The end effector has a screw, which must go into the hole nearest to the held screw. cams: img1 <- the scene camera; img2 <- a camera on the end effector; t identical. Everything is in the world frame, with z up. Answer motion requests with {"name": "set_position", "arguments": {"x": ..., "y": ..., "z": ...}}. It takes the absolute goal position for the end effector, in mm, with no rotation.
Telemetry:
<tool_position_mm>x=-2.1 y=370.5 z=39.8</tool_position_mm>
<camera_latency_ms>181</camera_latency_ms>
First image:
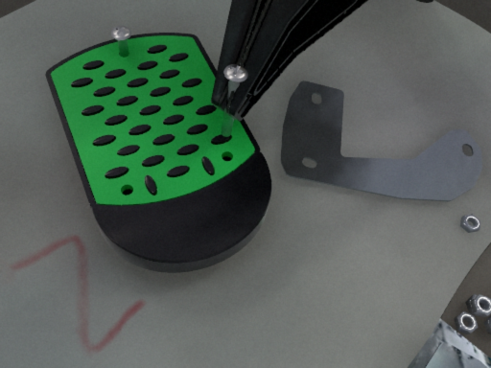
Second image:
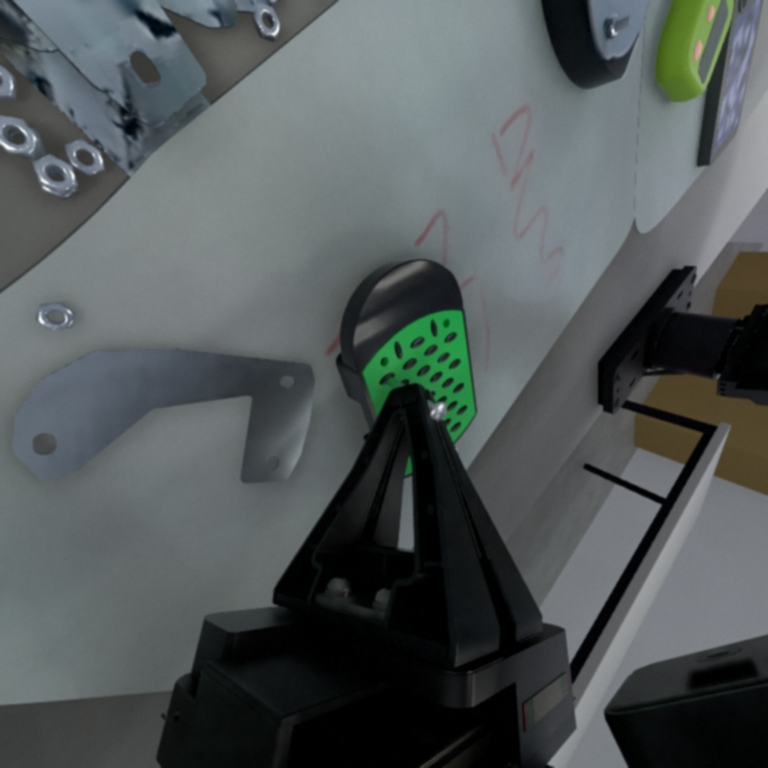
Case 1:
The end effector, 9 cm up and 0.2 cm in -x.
{"name": "set_position", "arguments": {"x": -4.1, "y": 370.5, "z": 129.8}}
